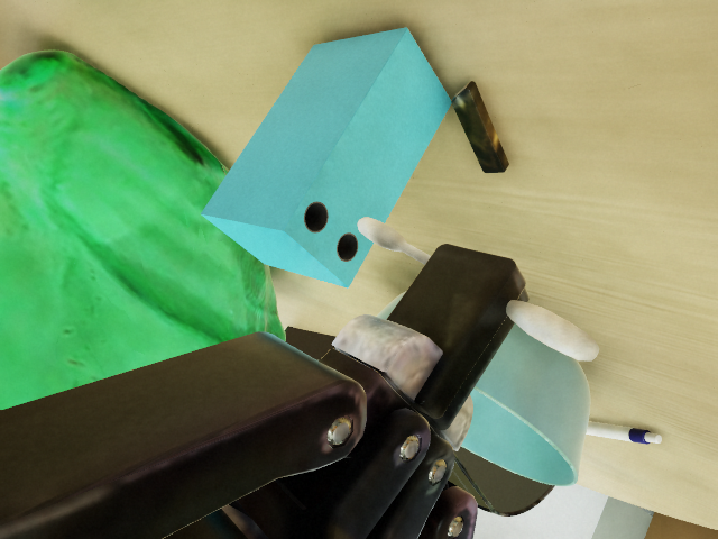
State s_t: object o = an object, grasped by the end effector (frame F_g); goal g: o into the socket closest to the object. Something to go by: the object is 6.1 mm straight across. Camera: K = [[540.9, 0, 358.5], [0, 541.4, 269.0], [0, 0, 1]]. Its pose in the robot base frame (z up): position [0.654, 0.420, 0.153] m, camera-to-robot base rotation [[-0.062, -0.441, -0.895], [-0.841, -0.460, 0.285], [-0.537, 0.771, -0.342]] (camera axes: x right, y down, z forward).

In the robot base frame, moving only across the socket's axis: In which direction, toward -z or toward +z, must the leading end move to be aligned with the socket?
-z

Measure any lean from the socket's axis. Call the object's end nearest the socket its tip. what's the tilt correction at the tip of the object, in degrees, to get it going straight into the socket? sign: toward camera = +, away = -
+9.4°

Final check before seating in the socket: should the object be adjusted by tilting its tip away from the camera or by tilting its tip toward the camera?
It should be adjusted by tilting its tip 9.4° toward the camera.

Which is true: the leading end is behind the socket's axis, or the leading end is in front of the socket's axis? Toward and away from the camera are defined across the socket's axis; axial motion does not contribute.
in front

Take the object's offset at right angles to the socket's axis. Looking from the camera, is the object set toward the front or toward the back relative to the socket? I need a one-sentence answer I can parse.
It is set toward the front.

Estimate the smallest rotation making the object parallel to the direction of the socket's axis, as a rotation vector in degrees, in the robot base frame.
[13, 8, -1]

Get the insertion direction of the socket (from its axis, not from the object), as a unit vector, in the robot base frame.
[-0.51, 0.86, 0.00]

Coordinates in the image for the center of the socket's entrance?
(316, 217)

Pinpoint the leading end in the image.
(361, 222)

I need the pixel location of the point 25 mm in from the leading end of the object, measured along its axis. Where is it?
(410, 250)

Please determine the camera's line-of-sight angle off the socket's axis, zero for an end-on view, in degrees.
40.0

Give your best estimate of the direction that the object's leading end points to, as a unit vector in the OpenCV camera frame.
[-0.52, -0.36, 0.77]

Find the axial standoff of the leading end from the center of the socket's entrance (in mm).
28.0

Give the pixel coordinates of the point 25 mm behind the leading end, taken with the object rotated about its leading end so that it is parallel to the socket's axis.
(426, 233)

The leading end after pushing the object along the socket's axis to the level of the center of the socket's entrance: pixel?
(303, 213)
